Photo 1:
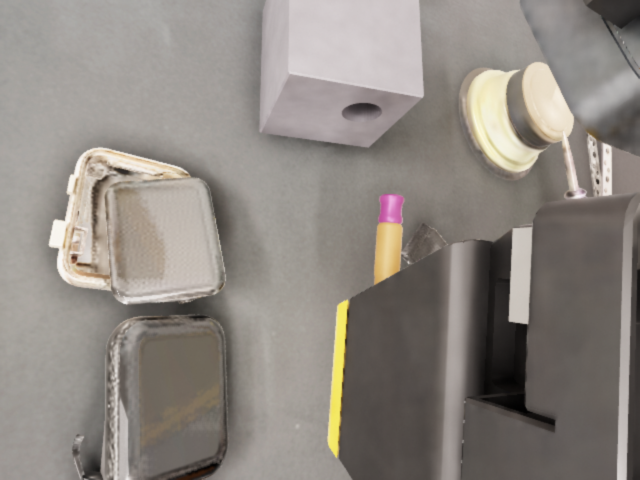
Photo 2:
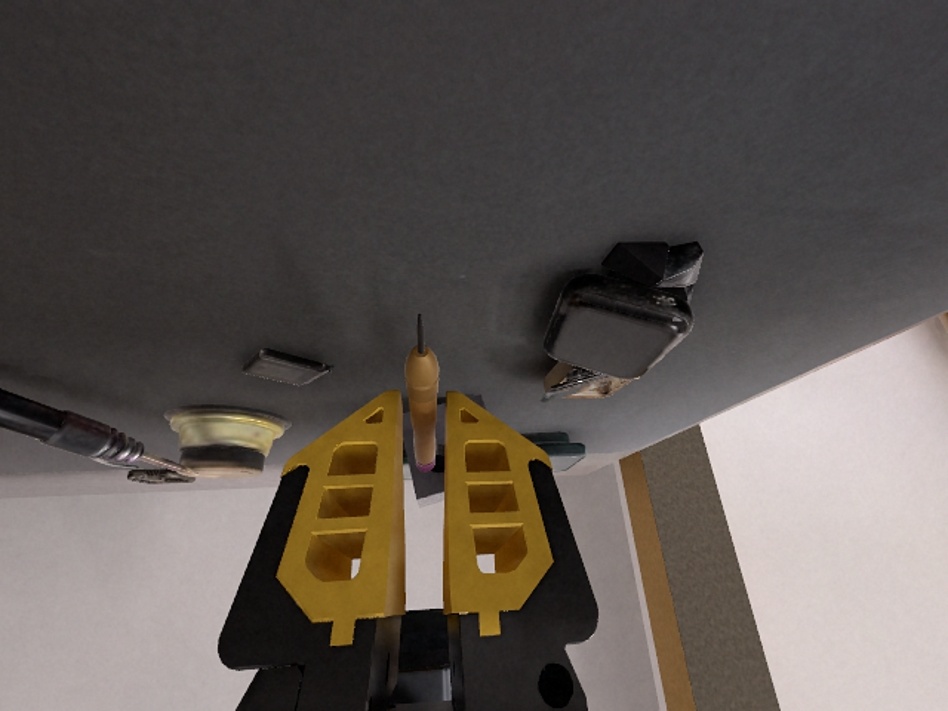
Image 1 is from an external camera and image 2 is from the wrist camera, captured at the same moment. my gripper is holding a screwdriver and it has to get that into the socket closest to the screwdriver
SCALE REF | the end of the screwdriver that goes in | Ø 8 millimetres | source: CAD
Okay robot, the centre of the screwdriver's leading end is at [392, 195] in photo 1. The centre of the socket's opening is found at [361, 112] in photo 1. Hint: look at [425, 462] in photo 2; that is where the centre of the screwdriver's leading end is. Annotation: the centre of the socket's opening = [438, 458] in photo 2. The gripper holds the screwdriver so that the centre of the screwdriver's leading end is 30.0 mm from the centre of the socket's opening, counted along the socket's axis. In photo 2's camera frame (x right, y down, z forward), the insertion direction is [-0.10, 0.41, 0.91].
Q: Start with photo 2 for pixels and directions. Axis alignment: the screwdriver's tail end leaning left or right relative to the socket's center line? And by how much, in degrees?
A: 0°
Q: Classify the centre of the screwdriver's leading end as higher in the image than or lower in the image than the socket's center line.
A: lower
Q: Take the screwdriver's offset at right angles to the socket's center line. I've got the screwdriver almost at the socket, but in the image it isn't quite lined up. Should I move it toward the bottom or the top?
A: top
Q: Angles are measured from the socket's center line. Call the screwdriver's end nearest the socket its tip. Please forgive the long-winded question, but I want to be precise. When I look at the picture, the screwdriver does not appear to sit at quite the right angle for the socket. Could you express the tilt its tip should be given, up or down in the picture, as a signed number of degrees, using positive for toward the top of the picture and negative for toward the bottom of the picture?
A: +9°
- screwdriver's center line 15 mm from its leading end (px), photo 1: [388, 242]
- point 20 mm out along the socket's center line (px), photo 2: [439, 450]
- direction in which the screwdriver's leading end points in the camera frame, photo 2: [-0.09, 0.54, 0.83]
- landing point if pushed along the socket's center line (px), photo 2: [426, 473]
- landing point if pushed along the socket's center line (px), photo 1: [389, 108]
